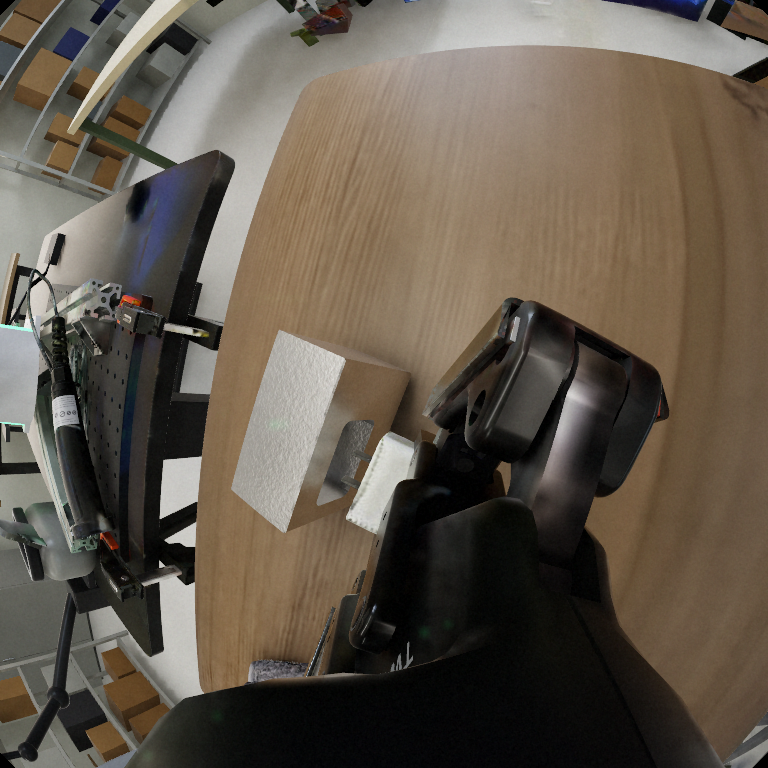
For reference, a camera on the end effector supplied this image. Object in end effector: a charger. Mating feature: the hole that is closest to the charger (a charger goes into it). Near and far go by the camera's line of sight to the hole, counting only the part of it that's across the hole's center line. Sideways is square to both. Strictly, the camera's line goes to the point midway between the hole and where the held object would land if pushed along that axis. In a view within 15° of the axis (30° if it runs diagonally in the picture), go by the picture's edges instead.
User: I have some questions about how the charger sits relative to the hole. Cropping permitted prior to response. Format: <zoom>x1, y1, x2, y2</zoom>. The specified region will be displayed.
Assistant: <zoom>230, 320, 440, 530</zoom>
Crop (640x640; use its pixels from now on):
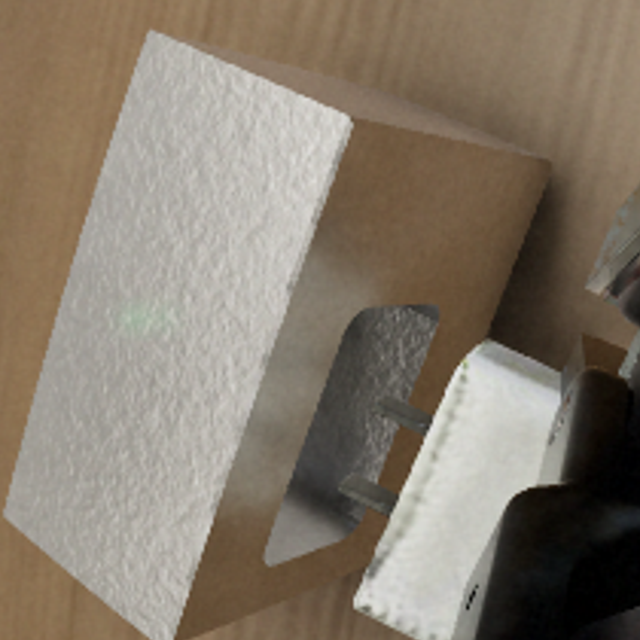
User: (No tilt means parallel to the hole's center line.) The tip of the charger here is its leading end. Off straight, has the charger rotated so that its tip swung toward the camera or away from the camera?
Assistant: Toward the camera
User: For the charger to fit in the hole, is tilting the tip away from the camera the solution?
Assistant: Yes
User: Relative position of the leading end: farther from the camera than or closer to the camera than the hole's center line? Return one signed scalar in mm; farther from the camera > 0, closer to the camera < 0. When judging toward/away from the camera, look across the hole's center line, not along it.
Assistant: -10
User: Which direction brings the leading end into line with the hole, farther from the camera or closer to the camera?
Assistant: farther
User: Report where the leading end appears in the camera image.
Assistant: (360, 442)
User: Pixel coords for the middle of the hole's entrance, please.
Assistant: (354, 433)
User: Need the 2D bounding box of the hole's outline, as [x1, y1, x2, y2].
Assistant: [256, 302, 447, 571]
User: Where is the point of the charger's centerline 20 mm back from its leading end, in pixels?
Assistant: (493, 505)
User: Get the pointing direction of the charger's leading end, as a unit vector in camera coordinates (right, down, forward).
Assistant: [-0.90, -0.40, 0.16]
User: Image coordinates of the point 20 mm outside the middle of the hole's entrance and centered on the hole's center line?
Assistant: (467, 499)
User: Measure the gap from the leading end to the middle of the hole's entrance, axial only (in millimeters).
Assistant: 6 mm
